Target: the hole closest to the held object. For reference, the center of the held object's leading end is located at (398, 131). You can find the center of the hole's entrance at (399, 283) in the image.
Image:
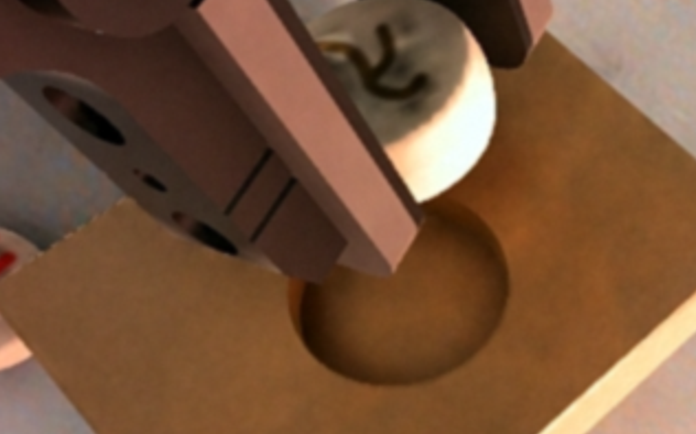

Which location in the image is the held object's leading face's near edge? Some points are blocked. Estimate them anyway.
(420, 208)
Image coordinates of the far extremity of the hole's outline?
(373, 194)
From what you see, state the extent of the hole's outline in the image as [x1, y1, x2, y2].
[287, 189, 509, 386]
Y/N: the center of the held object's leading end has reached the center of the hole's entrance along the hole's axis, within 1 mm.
No
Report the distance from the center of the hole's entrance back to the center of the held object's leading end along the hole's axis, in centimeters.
1.49
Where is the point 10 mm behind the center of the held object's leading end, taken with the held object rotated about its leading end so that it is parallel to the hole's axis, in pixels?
(383, 74)
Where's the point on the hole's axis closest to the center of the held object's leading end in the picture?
(377, 222)
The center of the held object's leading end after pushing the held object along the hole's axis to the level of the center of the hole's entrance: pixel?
(416, 200)
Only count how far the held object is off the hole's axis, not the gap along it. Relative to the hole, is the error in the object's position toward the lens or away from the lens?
Away from the lens
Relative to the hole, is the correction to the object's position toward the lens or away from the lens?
Toward the lens
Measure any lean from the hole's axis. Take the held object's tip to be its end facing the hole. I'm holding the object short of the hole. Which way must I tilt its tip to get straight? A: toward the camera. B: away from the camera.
B
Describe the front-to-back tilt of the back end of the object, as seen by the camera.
Leaning away from the camera
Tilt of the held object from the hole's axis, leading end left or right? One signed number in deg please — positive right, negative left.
9
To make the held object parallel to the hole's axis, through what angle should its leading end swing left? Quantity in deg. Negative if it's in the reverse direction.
9
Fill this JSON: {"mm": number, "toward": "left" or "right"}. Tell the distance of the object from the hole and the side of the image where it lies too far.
{"mm": 5.0, "toward": "right"}
